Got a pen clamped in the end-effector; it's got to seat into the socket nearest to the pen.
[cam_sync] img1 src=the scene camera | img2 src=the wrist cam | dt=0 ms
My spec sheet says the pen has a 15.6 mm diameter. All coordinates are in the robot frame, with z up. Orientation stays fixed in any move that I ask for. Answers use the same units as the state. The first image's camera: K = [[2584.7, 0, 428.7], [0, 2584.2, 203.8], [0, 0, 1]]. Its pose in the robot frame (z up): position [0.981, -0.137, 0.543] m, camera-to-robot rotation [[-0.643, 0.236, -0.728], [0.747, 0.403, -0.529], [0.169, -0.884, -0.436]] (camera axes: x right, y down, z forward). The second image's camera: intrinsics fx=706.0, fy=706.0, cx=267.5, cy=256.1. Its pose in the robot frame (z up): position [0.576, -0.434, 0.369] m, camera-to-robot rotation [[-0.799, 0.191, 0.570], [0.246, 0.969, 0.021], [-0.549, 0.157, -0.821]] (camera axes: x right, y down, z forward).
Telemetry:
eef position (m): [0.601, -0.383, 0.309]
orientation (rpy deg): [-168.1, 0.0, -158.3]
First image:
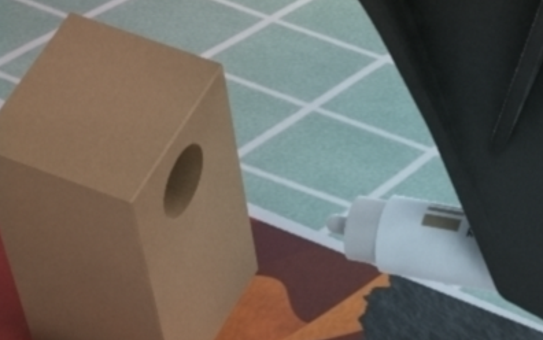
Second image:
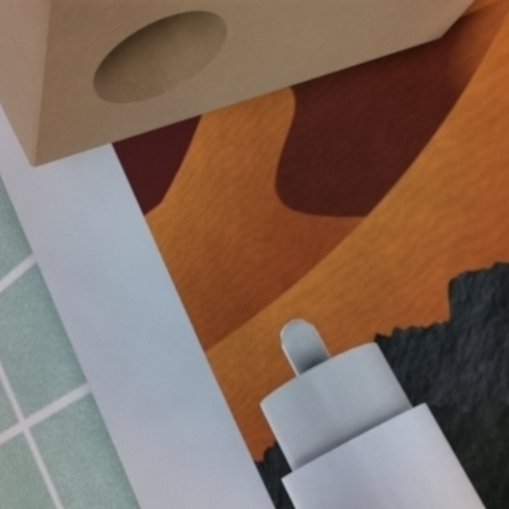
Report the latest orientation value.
[-168.1, 0.0, -158.3]
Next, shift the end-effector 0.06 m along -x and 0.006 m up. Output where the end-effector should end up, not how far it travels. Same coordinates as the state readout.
[0.541, -0.383, 0.315]
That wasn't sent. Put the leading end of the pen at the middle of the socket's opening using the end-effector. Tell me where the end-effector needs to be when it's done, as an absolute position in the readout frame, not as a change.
[0.611, -0.414, 0.307]
